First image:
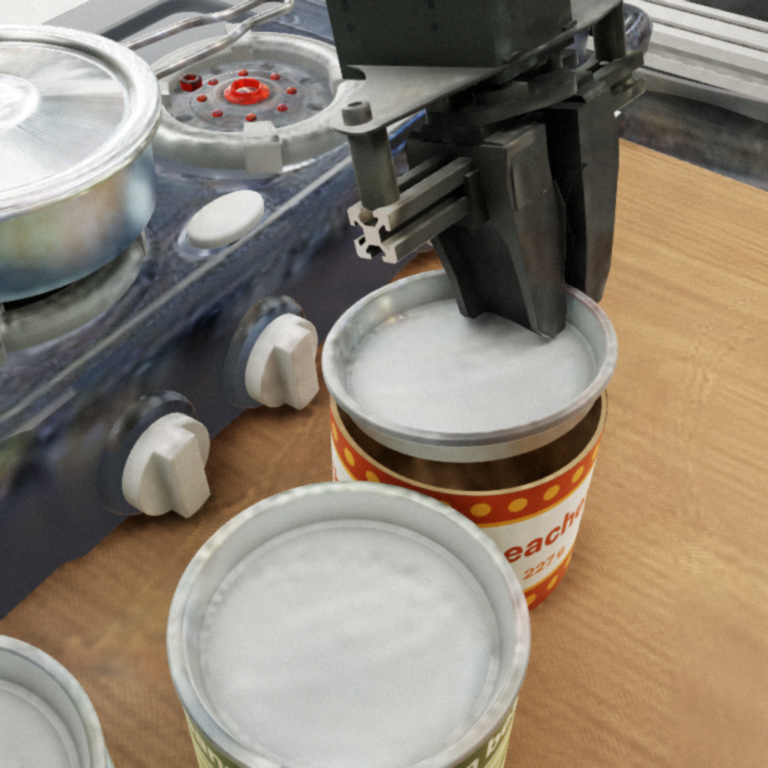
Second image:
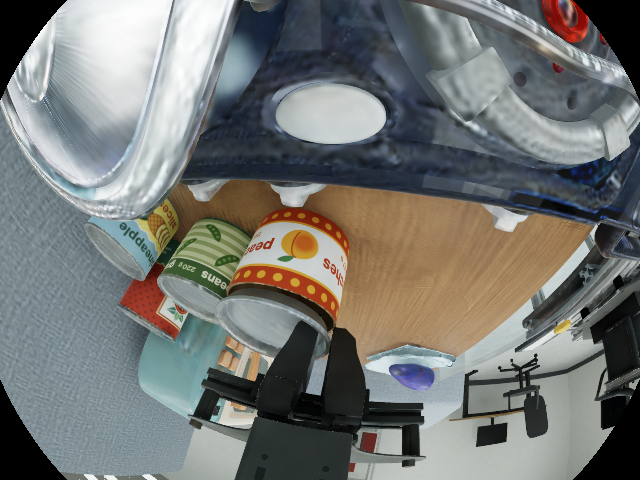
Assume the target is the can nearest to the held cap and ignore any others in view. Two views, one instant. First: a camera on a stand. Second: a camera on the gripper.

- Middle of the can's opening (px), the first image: (467, 390)
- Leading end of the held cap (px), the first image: (469, 375)
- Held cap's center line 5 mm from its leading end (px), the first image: (468, 358)
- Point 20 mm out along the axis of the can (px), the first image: (473, 326)
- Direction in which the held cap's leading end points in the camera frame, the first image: [0.10, 0.78, 0.61]
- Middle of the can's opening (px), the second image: (279, 313)
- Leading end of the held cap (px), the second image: (274, 322)
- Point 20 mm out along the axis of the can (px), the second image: (268, 345)
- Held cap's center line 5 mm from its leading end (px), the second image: (272, 330)
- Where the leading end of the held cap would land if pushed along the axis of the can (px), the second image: (278, 313)
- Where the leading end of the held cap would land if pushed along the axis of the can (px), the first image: (467, 393)
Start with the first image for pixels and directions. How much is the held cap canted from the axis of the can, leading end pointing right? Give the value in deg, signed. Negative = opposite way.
7
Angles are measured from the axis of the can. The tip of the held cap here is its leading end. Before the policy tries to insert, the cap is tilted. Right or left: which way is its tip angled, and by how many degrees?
Right, 7 degrees
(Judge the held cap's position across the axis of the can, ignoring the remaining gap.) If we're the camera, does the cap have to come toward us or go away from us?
away from us
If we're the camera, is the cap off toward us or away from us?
toward us
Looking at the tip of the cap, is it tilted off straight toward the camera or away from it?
Toward
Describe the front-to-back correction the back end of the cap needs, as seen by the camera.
Leaning toward the camera
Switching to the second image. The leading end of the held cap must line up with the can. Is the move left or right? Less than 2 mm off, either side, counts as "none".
none
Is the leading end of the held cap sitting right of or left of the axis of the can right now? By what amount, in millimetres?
1 mm left
